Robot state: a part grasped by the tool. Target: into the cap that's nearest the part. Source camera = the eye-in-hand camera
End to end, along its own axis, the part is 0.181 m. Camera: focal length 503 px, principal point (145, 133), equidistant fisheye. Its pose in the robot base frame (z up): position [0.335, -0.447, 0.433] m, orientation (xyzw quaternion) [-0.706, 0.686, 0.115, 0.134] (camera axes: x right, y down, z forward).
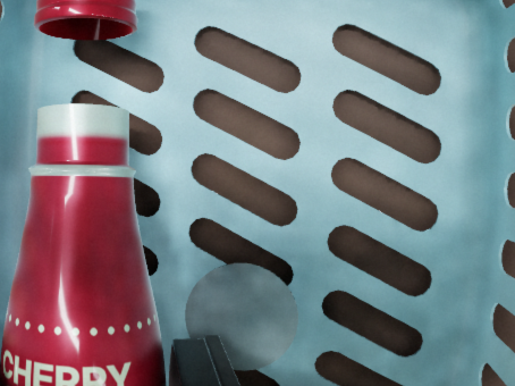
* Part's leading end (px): (83, 111)
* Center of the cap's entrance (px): (85, 29)
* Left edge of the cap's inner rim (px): (38, 29)
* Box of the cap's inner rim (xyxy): [38, 17, 132, 39]
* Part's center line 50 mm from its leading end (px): (81, 272)
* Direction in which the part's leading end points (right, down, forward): [0.01, -0.99, 0.11]
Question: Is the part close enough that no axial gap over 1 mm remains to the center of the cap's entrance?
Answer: No
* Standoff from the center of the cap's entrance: 26 mm
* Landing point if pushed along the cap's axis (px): (85, 32)
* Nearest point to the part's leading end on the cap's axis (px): (83, 111)
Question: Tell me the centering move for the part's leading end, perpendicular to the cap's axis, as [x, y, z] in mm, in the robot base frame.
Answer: [0.0, -1.5, 2.6]
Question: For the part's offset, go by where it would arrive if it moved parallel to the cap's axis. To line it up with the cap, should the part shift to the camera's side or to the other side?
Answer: the camera's side
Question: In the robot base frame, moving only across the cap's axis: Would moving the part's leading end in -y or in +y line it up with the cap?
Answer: -y
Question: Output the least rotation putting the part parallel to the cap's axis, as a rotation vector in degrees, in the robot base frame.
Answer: [0, -4, -2]
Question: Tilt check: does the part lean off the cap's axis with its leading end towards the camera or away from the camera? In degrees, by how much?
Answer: Away, 4.6°
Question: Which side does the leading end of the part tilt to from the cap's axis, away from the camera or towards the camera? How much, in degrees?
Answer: Away, 4.6°
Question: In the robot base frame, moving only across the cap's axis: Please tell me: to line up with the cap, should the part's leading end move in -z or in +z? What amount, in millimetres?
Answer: +z, 3 mm
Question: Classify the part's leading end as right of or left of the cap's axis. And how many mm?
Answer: 0 mm
